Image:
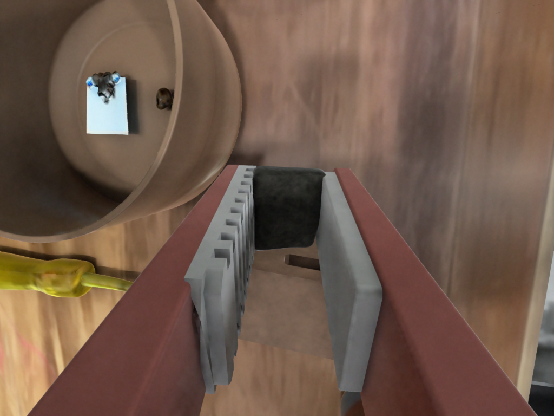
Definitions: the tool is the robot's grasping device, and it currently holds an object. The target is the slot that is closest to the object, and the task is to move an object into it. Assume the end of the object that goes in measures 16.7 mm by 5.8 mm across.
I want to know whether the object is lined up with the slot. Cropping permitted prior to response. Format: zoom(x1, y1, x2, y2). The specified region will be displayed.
zoom(80, 80, 360, 360)
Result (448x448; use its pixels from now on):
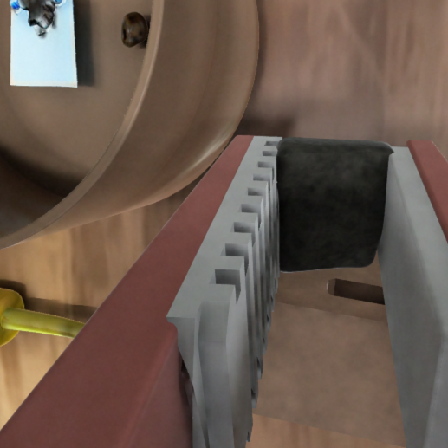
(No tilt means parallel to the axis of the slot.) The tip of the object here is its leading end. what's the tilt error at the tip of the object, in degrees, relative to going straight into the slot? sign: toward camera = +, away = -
-11°
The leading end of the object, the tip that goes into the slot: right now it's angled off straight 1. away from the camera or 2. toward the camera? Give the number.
1
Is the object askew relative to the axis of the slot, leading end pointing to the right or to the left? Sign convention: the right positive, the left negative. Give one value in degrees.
-1
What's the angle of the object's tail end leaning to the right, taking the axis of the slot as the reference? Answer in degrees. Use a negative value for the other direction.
1
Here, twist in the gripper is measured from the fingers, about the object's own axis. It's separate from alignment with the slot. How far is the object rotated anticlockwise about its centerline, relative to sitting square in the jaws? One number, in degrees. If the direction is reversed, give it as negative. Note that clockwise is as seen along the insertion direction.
11
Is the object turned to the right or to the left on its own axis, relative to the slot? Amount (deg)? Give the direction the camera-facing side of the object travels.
20° right
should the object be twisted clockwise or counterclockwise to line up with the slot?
clockwise
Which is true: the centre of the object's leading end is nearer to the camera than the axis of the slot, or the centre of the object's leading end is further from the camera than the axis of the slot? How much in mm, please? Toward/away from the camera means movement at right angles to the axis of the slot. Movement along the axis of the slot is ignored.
12.1 mm nearer
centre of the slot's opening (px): [372, 293]
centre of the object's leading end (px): [324, 265]
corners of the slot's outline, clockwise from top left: [329, 277], [418, 293], [418, 311], [323, 294]
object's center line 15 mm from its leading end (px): [334, 183]
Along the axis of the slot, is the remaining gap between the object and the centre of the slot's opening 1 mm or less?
no
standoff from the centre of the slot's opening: 10.8 mm
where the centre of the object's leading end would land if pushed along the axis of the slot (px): [317, 322]
